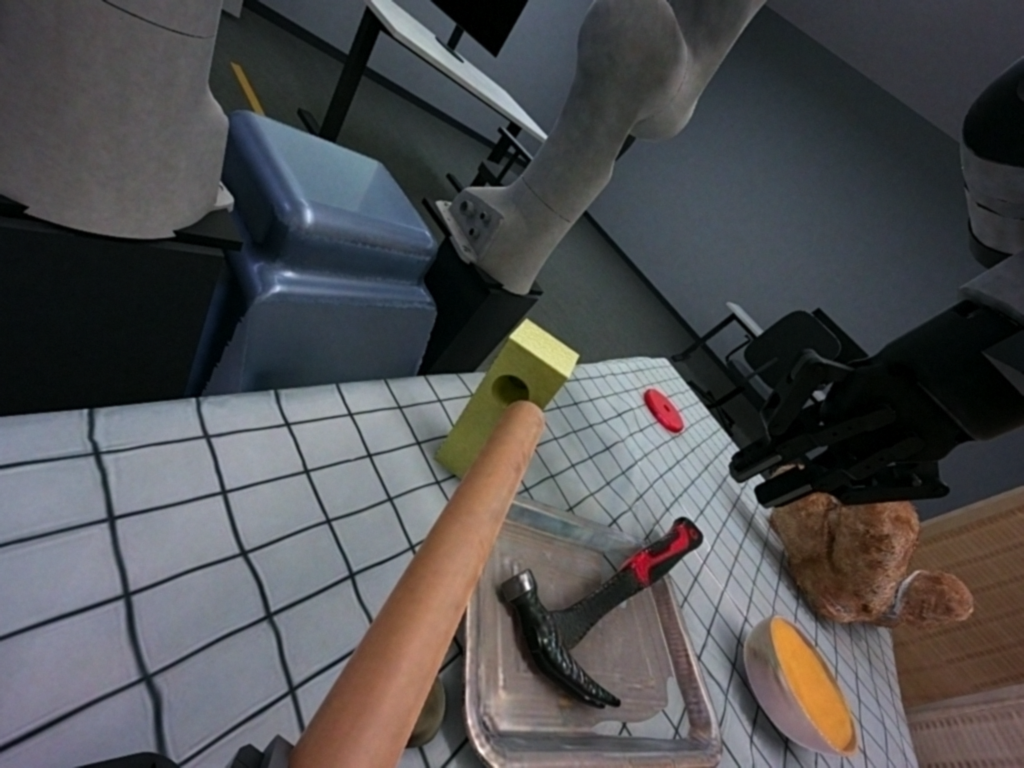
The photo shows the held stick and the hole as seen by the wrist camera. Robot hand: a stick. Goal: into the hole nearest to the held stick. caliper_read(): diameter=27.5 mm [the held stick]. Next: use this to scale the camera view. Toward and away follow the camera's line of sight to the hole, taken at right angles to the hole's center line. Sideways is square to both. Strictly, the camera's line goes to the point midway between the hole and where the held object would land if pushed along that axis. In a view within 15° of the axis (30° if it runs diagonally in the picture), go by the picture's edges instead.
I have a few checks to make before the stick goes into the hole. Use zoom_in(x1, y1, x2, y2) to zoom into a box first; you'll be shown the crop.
zoom_in(460, 360, 640, 540)
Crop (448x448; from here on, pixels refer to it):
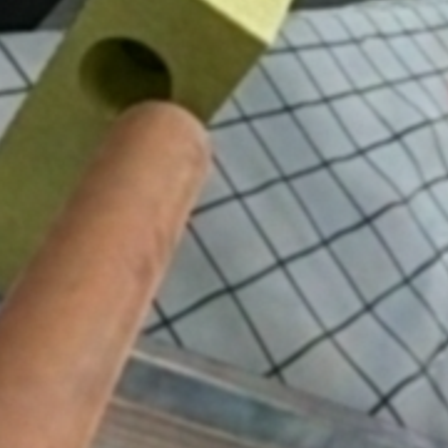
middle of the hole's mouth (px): (124, 81)
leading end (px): (162, 144)
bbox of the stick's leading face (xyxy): [113, 98, 213, 187]
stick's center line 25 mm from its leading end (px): (134, 197)
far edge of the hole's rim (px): (104, 116)
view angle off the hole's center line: 33.1 degrees
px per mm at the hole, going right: 3.4
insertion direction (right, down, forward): [0.31, -0.43, 0.85]
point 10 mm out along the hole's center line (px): (113, 97)
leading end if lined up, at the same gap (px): (93, 127)
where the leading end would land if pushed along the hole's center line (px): (189, 96)
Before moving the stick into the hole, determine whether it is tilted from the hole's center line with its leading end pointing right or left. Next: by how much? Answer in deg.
0.8 degrees left
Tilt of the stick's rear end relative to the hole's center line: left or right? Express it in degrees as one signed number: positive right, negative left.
0.8
